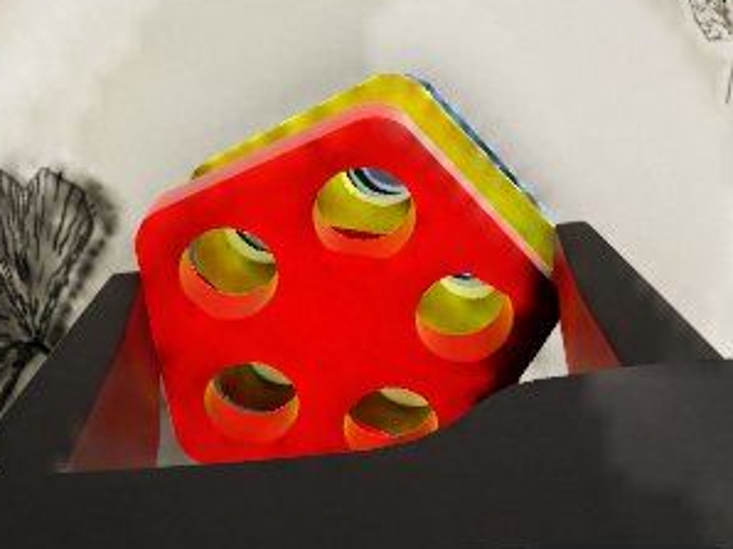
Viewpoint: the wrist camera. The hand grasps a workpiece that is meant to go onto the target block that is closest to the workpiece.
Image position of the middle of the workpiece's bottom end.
(340, 305)
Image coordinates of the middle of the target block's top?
(364, 270)
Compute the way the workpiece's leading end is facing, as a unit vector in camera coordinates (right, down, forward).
[0.06, -0.34, 0.94]
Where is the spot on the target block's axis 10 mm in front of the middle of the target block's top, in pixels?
(363, 284)
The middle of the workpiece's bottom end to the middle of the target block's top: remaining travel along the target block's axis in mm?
Hard to tell when looking along the axis: probably 3 to 19 mm. A look from the side would help.
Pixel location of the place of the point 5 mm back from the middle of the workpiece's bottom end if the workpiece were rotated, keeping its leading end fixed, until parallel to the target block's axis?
(338, 314)
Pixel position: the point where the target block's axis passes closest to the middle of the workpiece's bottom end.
(362, 287)
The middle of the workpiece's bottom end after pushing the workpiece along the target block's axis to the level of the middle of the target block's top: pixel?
(343, 287)
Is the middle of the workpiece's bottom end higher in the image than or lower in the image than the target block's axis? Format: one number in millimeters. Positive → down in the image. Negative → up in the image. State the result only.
+2.5
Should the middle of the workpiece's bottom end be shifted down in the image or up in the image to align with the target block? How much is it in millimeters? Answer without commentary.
up, 2.5 mm
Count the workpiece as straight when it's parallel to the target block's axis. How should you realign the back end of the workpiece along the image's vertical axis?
Tilt it up
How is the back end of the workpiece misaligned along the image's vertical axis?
Tilted down
